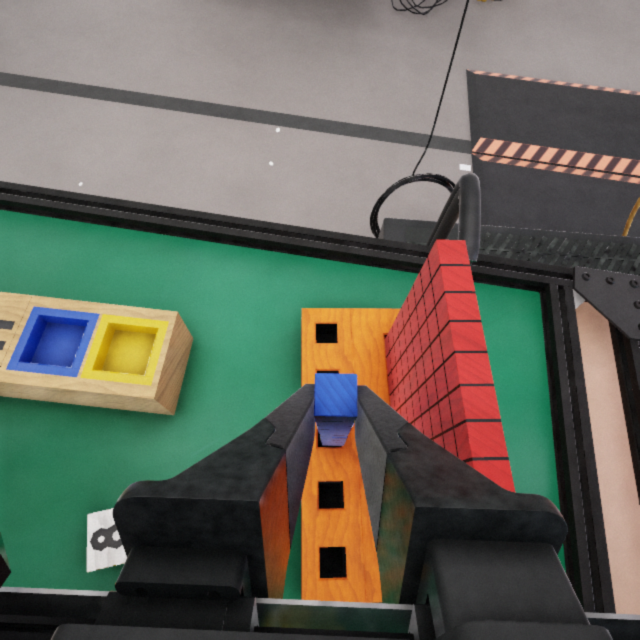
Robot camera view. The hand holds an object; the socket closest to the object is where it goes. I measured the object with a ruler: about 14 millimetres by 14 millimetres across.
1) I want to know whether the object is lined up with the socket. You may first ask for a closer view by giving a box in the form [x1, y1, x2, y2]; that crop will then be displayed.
[280, 400, 380, 500]
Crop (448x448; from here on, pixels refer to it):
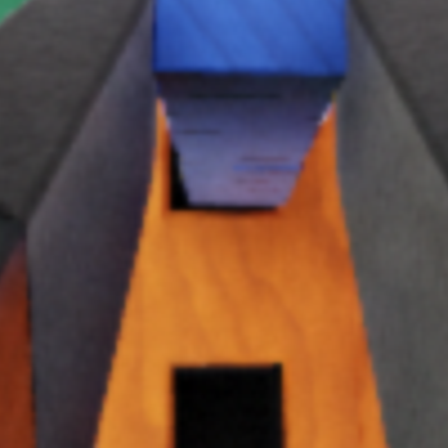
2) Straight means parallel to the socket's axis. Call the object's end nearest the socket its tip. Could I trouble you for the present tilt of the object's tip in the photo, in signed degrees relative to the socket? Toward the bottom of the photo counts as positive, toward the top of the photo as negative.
-4.4°
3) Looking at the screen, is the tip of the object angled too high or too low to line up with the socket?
Too high
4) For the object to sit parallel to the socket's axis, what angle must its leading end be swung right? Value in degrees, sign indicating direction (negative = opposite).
-4.4
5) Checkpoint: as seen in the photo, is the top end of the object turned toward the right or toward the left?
left
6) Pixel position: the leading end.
(238, 153)
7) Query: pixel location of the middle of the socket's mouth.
(222, 155)
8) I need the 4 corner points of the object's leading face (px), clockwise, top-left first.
(190, 102), (287, 104), (286, 205), (188, 203)
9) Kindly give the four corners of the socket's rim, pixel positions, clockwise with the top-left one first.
(164, 98), (276, 97), (280, 213), (166, 214)
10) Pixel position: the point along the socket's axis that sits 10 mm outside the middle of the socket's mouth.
(227, 142)
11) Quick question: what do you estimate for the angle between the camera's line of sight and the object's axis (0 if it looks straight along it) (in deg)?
5.2°
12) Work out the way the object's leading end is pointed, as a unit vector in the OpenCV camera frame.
[0.02, 0.35, 0.94]
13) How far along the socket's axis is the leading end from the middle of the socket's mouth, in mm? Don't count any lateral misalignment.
Can't tell exactly when looking along the axis: roughly 0 to 28 mm. A look from the side would help.
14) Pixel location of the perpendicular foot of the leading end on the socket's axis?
(223, 151)
